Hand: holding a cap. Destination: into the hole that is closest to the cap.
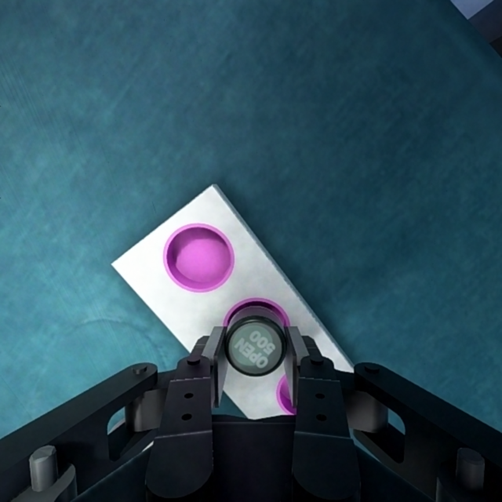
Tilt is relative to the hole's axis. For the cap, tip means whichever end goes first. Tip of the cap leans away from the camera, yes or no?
Yes
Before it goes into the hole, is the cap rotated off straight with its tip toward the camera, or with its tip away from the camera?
It's rotated with its tip away from the camera.
